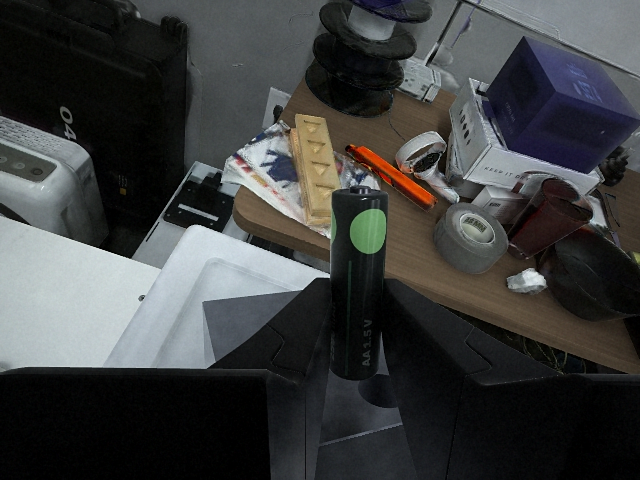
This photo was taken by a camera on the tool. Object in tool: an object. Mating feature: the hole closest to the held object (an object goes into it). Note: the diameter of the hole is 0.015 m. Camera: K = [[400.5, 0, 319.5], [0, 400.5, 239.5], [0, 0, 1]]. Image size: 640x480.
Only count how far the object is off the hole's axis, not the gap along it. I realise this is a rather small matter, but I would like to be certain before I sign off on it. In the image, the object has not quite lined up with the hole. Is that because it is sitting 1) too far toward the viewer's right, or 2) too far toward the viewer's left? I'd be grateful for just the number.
2

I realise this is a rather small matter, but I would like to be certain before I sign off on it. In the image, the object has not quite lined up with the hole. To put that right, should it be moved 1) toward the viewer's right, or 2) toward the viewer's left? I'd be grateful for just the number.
1

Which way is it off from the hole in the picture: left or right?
Left

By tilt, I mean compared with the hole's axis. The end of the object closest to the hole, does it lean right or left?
It leans right.

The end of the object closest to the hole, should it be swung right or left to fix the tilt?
It should be swung left.

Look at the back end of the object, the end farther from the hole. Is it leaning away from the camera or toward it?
Away

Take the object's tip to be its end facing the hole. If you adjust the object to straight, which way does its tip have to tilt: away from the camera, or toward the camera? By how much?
Away from the camera, 2 degrees

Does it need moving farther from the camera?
Yes.

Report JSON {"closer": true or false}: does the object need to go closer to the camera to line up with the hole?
{"closer": false}

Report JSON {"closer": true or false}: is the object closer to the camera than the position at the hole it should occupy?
{"closer": true}
